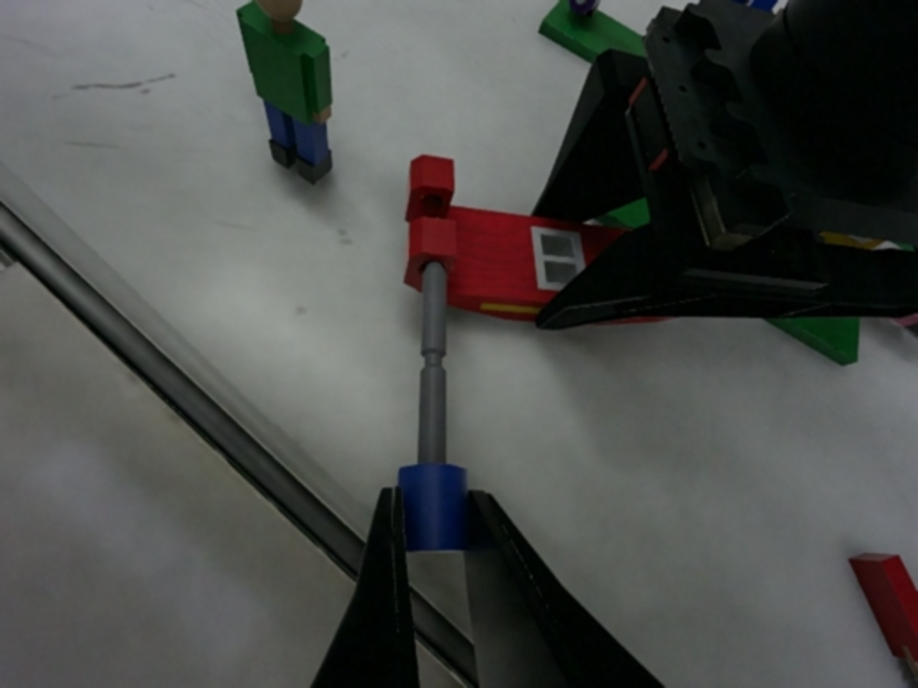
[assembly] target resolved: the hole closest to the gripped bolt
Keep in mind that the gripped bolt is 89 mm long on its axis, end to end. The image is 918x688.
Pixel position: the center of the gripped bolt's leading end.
[434, 265]
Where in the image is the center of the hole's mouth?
[431, 203]
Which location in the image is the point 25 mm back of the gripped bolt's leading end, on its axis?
[433, 328]
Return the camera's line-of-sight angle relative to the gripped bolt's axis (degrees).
51
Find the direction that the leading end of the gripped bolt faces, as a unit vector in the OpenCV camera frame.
[-0.02, -0.88, 0.47]
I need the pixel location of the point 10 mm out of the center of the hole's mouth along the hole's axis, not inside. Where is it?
[432, 225]
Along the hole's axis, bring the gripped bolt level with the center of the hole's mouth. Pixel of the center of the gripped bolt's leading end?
[434, 197]
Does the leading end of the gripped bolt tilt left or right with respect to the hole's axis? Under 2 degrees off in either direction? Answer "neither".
neither
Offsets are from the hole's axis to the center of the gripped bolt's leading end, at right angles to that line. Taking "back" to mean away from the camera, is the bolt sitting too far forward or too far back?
too far forward
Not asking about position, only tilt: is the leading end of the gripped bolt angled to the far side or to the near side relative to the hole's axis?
Far side
